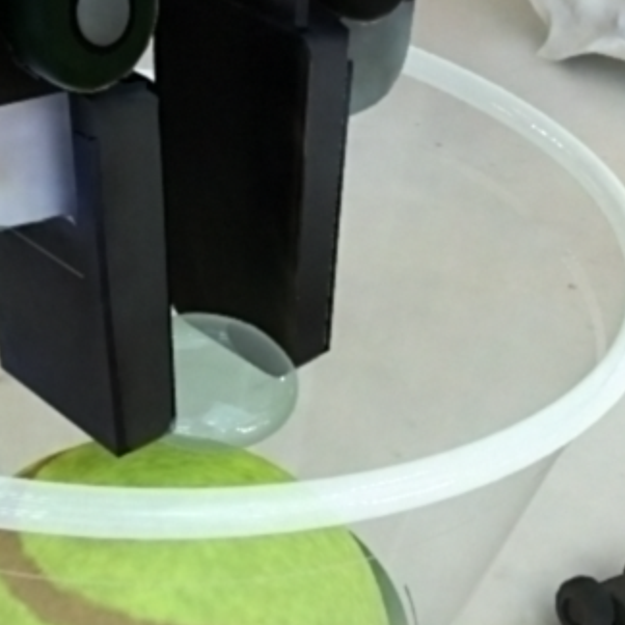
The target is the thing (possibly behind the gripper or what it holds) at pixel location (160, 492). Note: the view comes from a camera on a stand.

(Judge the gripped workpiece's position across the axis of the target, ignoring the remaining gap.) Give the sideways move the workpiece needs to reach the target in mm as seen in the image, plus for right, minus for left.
-5.0 mm
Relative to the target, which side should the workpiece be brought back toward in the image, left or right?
Left
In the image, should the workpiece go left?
Yes
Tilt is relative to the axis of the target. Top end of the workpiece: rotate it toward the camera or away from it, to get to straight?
Away
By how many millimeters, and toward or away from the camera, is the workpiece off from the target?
3.6 mm away from the camera.
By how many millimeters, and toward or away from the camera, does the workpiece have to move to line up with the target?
3.6 mm toward the camera.
